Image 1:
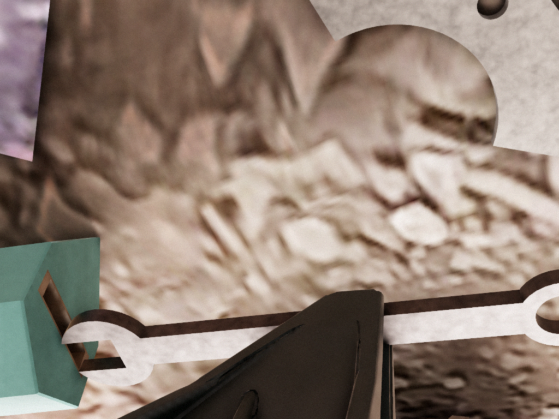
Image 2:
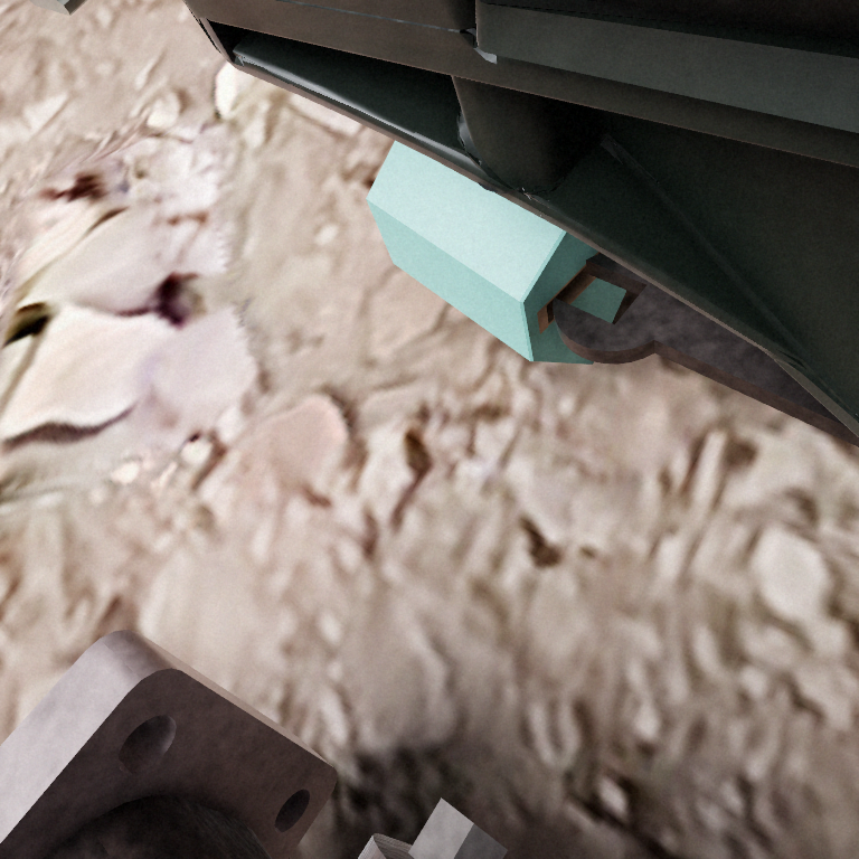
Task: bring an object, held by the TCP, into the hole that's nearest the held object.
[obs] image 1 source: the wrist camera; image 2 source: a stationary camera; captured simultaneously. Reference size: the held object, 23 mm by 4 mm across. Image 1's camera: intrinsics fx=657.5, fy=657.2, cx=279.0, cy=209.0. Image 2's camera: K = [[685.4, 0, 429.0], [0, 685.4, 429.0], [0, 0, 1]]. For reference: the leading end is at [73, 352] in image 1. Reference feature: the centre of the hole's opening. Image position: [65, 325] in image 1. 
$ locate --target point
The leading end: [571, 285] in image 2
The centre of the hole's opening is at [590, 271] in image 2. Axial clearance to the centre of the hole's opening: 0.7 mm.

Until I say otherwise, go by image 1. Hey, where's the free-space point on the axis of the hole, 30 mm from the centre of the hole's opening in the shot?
[182, 312]
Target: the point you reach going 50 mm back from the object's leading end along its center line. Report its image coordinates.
[264, 334]
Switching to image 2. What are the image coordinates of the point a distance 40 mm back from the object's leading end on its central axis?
[776, 374]
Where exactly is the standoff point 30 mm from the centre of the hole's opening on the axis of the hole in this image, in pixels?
[724, 352]
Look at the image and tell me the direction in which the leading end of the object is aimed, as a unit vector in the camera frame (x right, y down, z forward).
[-0.71, -0.47, 0.53]
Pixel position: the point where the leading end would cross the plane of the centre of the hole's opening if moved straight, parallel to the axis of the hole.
[568, 283]
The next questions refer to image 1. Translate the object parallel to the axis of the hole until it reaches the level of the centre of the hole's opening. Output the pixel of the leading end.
[70, 352]
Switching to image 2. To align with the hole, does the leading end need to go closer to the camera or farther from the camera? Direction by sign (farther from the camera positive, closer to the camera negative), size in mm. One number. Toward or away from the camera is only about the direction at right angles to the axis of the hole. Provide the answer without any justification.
+5.7
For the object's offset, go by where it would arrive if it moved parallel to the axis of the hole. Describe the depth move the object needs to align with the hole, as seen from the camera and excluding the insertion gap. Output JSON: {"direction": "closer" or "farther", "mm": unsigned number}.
{"direction": "farther", "mm": 5.7}
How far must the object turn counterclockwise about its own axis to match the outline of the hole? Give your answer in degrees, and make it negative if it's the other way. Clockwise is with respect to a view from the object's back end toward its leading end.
0
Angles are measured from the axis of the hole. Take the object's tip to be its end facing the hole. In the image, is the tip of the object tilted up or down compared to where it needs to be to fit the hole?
down
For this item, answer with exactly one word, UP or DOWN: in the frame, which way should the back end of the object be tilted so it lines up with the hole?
DOWN
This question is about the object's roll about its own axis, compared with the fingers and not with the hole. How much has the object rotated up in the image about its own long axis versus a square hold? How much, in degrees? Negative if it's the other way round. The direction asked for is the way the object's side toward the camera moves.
+1
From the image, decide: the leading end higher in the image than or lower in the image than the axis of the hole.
lower
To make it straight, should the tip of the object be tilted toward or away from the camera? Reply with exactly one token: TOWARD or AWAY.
TOWARD
